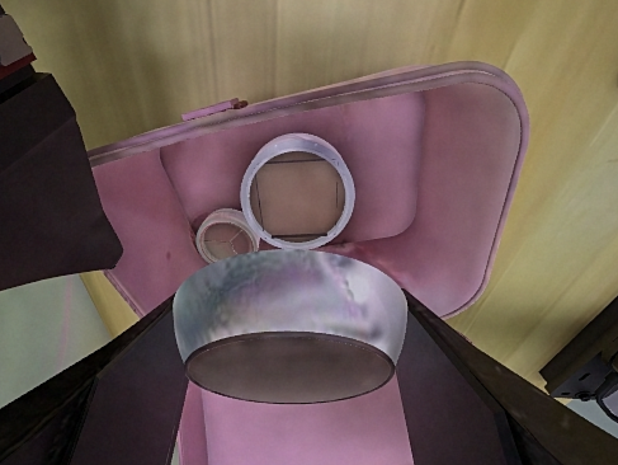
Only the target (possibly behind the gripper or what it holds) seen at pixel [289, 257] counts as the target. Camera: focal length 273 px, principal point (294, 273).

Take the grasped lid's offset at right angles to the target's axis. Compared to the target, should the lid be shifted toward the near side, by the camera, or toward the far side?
Toward the far side, 1.2 mm.
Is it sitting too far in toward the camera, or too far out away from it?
Too far in toward the camera
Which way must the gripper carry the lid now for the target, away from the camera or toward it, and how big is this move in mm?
Away from the camera, 1.2 mm.
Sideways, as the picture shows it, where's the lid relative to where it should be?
Too far right
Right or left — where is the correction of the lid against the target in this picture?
Left
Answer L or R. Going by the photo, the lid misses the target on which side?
R
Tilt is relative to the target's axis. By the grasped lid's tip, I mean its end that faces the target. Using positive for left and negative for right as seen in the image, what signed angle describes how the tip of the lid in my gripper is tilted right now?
1.6°
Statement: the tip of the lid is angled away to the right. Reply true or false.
false
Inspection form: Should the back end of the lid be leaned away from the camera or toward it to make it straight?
The back end should be leaned 14.9° toward the camera.
